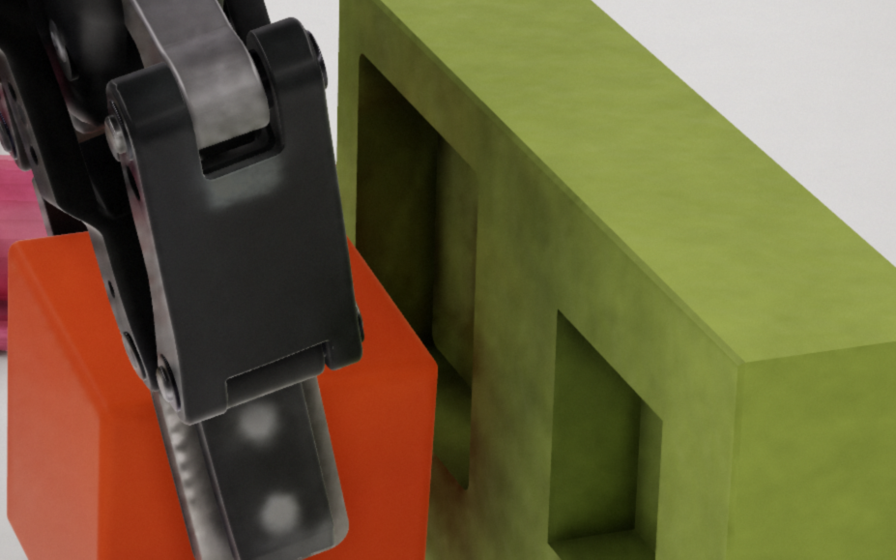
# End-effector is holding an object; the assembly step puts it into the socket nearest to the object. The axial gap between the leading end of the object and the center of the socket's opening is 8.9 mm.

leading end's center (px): (373, 420)
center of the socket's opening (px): (412, 268)
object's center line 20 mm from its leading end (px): (246, 440)
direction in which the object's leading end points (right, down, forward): [0.93, -0.13, 0.35]
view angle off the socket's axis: 71.1°
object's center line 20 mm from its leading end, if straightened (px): (245, 438)
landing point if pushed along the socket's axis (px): (429, 412)

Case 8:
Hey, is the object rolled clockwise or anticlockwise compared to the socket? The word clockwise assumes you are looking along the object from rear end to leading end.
clockwise

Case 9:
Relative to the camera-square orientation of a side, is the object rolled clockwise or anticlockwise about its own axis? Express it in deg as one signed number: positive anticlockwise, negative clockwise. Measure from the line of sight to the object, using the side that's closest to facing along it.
-34.3

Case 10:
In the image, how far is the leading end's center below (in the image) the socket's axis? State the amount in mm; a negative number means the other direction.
21.7

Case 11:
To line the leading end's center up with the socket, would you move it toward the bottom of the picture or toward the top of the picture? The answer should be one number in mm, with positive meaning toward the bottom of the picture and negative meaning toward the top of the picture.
-21.7

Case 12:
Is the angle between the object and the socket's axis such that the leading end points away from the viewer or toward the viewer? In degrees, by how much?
0.4° away

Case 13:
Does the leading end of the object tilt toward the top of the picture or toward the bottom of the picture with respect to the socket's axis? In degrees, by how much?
0.7° up
